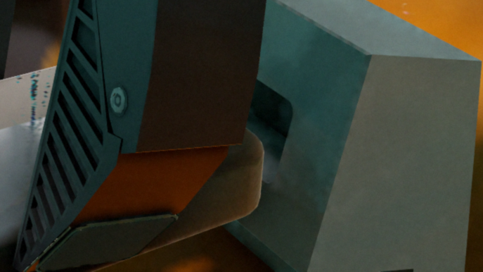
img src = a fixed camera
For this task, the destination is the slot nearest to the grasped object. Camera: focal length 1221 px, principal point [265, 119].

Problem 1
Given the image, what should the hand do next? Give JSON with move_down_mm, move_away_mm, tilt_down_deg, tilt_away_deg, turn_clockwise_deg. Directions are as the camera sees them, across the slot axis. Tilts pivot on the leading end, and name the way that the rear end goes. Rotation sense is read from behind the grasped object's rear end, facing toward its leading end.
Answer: {"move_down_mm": -6.7, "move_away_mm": 13.8, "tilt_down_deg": -15, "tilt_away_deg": -3, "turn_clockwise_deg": -3}
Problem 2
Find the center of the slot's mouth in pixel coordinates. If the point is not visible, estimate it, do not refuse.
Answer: [213, 96]
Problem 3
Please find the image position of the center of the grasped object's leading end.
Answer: [201, 121]
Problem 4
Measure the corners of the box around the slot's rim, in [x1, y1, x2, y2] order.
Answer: [144, 15, 295, 187]
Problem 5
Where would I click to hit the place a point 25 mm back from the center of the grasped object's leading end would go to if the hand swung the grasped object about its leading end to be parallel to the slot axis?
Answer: [116, 120]
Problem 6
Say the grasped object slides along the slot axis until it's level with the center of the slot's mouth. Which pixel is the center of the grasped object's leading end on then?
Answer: [244, 122]
